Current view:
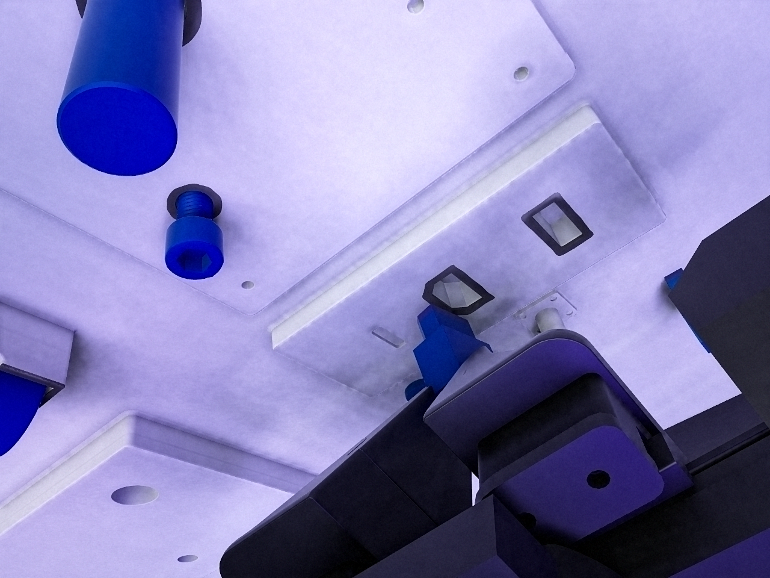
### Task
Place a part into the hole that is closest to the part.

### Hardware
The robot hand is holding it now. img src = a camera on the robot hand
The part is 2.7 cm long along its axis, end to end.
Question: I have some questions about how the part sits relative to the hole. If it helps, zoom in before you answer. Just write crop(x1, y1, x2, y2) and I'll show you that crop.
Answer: crop(340, 220, 540, 420)
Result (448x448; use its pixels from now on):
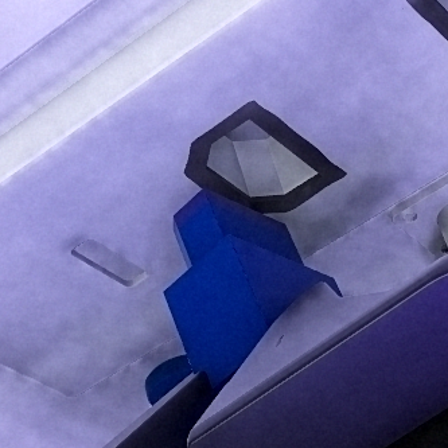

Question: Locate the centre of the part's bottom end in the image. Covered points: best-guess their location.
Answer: [225, 225]

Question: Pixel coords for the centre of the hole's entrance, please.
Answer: [259, 167]

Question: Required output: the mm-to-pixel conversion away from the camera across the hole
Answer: 4.5

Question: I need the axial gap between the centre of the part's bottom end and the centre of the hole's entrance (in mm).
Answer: 9 mm

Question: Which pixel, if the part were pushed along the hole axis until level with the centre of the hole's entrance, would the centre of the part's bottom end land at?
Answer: [209, 172]

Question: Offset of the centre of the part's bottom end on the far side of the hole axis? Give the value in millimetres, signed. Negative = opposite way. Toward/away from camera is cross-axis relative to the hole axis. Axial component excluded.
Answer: -2

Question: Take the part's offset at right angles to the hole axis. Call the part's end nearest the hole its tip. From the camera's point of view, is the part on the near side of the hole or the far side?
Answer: The near side.

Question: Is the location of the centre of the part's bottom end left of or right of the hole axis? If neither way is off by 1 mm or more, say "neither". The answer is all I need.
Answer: Left

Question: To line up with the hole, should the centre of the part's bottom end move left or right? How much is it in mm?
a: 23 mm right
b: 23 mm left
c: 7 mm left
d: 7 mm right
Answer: d

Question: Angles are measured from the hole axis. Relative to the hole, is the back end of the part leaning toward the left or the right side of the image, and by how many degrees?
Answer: Toward the right side, 5.1 degrees
